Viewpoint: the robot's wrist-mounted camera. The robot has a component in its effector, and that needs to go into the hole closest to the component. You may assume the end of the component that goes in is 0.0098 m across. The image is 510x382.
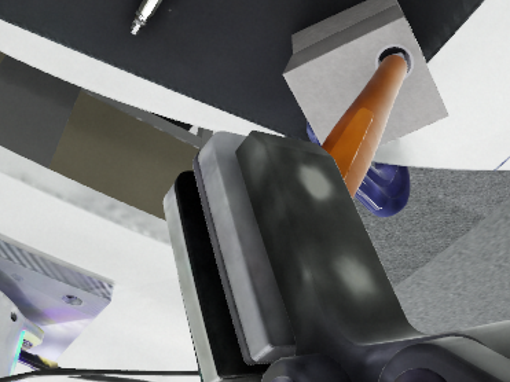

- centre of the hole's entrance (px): (394, 63)
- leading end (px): (400, 55)
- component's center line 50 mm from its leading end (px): (379, 94)
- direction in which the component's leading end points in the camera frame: [0.30, -0.38, 0.88]

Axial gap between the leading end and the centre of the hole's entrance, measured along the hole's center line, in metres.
Hard to tell from nearly end-on: about 0.000 to 0.009 m. A side view would settle it.
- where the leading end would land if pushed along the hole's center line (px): (400, 54)

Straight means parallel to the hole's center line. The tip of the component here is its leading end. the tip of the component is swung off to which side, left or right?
right

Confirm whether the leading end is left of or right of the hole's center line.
right

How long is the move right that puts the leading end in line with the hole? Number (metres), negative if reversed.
-0.002

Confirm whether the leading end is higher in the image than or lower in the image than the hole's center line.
higher

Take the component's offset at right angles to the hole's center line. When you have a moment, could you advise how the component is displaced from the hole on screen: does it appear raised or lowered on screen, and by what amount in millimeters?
Raised, 4 mm

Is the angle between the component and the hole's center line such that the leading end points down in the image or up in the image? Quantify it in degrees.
up, 1°
